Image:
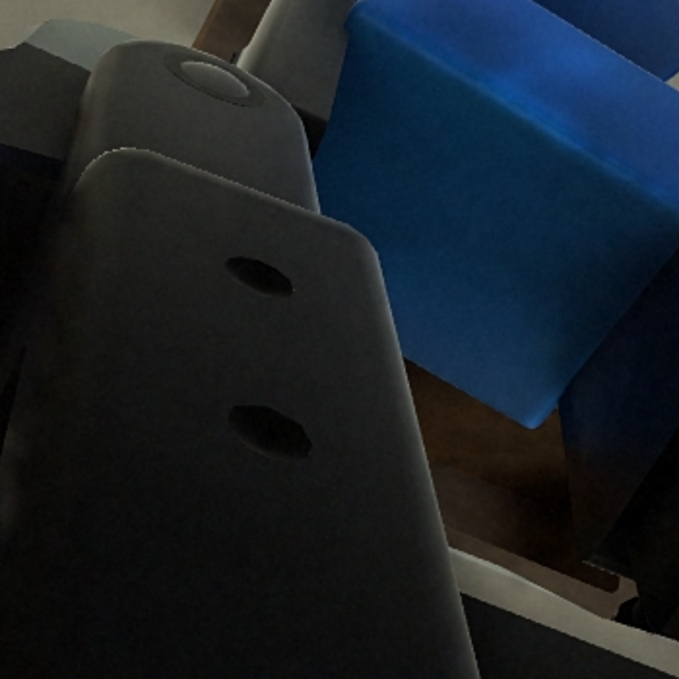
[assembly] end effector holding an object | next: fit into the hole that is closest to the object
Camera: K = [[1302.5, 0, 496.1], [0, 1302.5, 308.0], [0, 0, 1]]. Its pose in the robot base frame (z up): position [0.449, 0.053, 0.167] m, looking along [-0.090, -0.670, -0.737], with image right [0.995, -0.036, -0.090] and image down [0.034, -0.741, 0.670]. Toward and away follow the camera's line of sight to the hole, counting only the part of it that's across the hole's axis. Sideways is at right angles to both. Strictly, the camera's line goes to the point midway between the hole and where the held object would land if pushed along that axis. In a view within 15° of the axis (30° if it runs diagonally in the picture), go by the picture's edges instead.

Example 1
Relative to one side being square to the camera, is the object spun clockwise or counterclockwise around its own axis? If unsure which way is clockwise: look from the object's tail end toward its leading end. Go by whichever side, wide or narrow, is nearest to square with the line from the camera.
Counterclockwise

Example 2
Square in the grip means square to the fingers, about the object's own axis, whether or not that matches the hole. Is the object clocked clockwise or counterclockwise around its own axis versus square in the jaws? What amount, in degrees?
10° clockwise

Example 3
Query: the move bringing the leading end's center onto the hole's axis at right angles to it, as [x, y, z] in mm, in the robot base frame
[10.3, -5.9, 6.2]

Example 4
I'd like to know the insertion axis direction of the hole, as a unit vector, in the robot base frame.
[-0.50, -0.87, 0.00]

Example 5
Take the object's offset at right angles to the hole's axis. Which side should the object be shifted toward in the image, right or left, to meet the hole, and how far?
Right, 13.2 mm

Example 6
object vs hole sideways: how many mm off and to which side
13.2 mm, left

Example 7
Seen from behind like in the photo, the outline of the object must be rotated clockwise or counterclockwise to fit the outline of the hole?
counterclockwise

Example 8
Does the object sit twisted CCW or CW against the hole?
It sits twisted 11° CW.

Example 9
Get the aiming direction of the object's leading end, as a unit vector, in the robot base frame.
[-0.48, -0.88, 0.00]

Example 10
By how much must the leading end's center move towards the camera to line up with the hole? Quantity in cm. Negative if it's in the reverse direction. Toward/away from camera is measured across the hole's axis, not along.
0.20

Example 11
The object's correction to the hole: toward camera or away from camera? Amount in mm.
Toward camera, 2.0 mm.

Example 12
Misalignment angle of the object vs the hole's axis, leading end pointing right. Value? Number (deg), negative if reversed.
1

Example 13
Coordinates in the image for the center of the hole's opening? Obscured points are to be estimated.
[466, 446]

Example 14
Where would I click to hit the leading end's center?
[409, 298]

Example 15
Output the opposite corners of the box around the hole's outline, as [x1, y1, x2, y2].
[273, 303, 626, 598]

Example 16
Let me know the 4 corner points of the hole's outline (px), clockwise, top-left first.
[319, 303], [626, 439], [621, 598], [273, 455]

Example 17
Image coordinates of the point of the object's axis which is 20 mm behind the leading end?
[502, 151]

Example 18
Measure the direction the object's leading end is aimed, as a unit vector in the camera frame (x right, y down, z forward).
[-0.45, 0.63, 0.63]

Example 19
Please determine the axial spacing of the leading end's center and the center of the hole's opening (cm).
0.96

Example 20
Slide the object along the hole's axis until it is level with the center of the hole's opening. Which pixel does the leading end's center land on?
[369, 357]

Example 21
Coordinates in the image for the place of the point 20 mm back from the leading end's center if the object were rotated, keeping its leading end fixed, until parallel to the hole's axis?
[507, 153]
